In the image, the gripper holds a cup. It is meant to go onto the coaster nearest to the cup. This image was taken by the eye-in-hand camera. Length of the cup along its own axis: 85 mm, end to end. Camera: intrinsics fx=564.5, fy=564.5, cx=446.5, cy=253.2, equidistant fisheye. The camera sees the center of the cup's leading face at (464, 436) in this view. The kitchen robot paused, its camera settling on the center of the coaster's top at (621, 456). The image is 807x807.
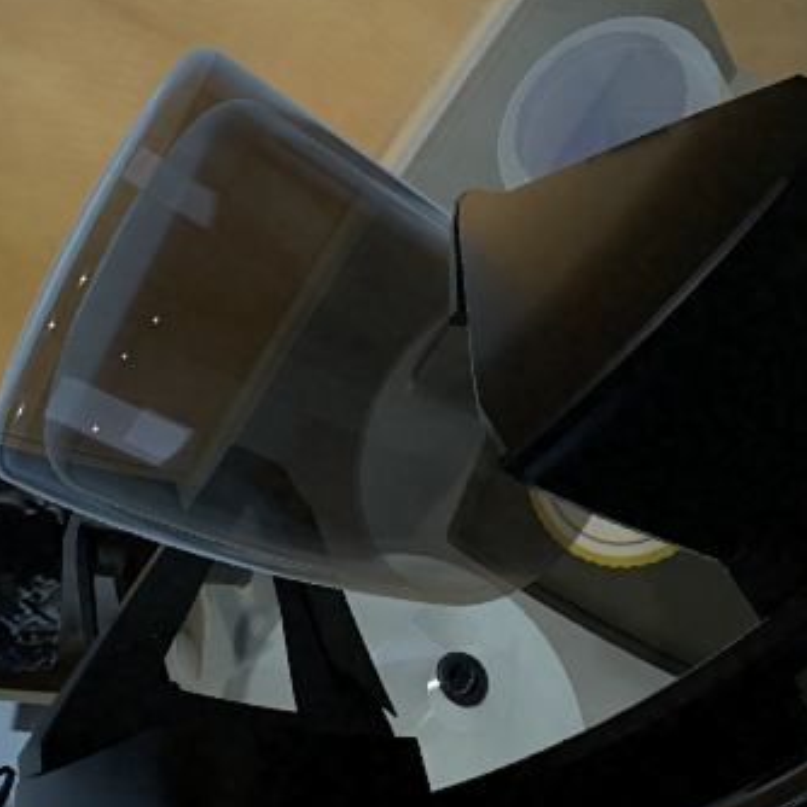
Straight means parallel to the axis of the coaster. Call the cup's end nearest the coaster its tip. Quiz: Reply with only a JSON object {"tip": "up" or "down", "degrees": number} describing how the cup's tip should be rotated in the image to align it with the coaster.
{"tip": "up", "degrees": 9}

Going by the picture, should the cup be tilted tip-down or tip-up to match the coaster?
tip-up

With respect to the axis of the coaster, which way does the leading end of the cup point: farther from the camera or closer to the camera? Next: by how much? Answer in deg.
5 degrees closer

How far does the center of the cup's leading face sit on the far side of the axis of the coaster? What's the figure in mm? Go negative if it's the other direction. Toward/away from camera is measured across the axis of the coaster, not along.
-4
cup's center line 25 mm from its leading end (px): (377, 399)
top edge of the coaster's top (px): (634, 345)
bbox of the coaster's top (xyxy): [525, 346, 731, 566]
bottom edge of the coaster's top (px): (602, 566)
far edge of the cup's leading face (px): (364, 419)
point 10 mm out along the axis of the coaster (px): (609, 454)
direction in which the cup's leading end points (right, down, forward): [0.66, 0.48, 0.57]
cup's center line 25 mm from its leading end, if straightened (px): (378, 421)
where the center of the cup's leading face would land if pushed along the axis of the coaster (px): (631, 458)
